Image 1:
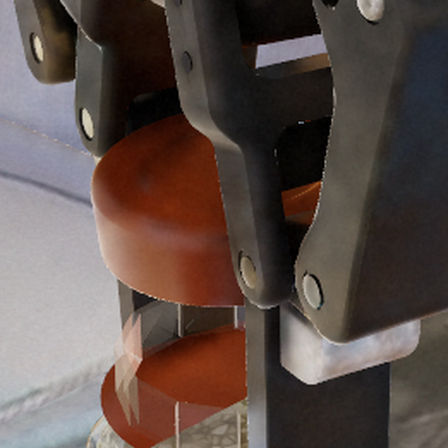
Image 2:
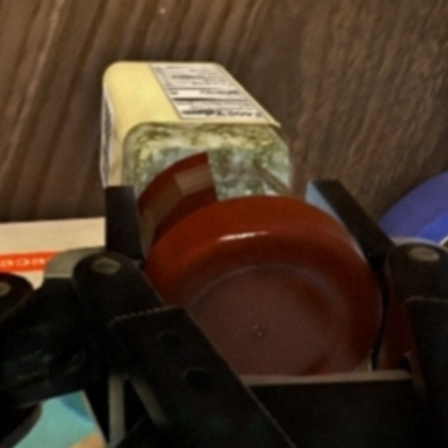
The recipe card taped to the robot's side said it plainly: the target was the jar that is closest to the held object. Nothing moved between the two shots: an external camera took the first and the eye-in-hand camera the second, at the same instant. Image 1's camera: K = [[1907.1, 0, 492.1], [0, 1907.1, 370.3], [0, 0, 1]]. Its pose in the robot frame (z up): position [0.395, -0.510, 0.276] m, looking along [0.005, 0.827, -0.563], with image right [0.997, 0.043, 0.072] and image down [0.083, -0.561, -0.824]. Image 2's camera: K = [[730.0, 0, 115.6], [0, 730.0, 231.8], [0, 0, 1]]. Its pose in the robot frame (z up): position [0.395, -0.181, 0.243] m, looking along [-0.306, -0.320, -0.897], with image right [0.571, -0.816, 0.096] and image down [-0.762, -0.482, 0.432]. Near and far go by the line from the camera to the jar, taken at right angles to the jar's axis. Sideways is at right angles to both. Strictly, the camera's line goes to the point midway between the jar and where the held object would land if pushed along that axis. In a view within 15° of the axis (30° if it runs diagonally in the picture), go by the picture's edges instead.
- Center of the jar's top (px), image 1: (236, 344)
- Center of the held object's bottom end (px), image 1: (244, 232)
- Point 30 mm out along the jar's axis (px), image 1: (235, 180)
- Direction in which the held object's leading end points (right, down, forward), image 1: [0.04, 0.83, 0.56]
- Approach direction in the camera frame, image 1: [-0.07, 0.82, 0.56]
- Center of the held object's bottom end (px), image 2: (247, 294)
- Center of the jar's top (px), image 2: (227, 256)
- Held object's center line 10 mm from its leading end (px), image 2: (258, 326)
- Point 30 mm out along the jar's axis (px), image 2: (265, 331)
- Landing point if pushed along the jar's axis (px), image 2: (224, 248)
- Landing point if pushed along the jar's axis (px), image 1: (245, 338)
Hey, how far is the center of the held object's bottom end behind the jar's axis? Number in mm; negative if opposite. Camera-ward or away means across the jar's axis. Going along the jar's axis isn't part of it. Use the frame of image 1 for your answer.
2
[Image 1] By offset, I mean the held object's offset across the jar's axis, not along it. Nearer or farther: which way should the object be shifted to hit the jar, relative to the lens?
Nearer
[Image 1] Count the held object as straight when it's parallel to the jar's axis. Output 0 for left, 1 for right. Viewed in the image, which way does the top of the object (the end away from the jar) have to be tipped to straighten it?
1
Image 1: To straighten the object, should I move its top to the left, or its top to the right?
Top to the right
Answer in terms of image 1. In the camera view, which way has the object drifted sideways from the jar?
To the right
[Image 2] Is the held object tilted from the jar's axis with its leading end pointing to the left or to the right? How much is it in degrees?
5.3 degrees right
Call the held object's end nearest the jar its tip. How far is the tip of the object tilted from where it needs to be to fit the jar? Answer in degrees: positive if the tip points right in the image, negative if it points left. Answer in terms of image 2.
+5.3°
